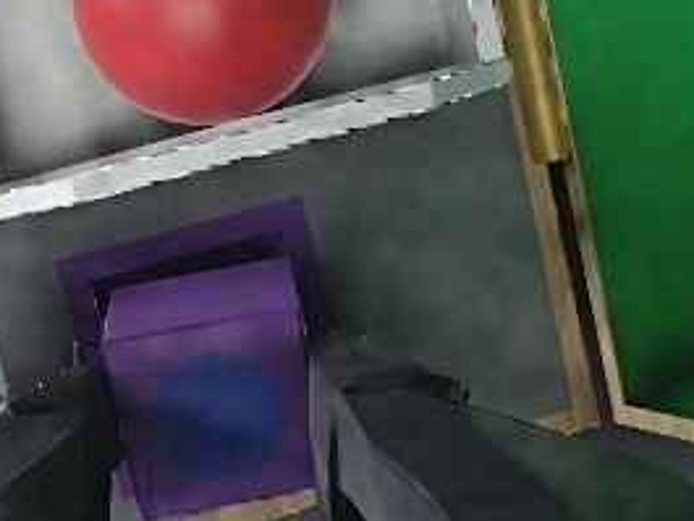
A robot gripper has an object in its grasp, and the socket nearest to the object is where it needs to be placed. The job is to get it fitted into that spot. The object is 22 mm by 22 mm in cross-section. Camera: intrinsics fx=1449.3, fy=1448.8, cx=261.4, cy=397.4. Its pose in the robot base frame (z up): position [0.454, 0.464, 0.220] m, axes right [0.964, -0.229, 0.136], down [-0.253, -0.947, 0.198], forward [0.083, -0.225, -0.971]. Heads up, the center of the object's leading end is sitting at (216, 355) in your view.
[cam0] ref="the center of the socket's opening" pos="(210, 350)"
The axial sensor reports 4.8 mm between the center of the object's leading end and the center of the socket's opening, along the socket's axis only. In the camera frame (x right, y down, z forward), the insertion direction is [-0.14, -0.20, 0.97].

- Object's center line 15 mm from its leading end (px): (217, 396)
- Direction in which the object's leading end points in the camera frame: [-0.04, -0.34, 0.94]
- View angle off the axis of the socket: 11°
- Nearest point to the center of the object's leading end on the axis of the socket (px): (214, 356)
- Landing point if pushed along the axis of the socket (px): (212, 349)
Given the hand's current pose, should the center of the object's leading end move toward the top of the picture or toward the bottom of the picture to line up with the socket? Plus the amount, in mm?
0 mm
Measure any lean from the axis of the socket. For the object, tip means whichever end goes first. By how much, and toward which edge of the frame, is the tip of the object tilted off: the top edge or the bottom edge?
8° toward the top edge
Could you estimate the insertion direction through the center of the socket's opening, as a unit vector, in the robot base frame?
[0.00, 0.00, -1.00]
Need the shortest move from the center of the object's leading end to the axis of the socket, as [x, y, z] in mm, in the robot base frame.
[-0.2, -0.1, 0.0]
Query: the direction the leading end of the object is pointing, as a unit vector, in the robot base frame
[0.12, 0.12, -0.99]
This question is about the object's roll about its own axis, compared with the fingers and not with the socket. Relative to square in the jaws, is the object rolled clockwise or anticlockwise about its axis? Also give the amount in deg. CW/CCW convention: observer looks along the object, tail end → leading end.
8° anticlockwise
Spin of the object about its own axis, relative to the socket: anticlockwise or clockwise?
Clockwise
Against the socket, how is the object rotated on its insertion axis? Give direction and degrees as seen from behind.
Clockwise 2°
